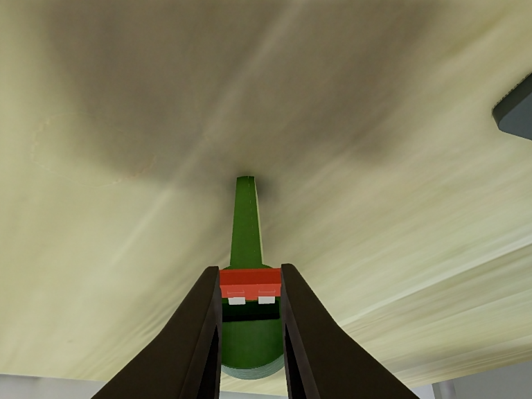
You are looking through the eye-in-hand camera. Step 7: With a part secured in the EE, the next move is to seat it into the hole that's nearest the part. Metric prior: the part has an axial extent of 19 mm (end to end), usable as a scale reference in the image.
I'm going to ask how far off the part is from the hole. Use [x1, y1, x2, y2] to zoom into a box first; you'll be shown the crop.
[190, 220, 350, 380]
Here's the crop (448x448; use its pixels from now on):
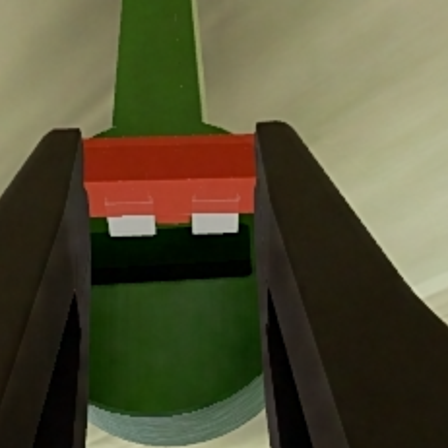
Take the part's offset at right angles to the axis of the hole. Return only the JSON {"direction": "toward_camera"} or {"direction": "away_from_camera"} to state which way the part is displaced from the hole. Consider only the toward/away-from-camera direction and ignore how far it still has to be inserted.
{"direction": "away_from_camera"}
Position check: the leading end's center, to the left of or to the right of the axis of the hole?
right
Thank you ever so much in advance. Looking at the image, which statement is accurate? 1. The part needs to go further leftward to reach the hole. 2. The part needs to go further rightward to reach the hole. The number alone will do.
1
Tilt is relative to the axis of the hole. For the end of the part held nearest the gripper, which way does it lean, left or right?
right
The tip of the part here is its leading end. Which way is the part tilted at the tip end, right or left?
Left
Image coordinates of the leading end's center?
[174, 231]
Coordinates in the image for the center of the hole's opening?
[157, 254]
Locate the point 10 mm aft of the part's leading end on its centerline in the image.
[171, 195]
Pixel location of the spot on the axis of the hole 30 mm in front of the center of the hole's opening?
[116, 136]
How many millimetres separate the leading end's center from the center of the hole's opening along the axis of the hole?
1.1 mm
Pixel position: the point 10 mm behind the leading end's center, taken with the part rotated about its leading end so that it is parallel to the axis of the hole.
[163, 196]
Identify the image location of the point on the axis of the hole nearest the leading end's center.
[156, 251]
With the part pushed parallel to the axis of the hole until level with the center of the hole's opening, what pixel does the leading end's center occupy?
[175, 235]
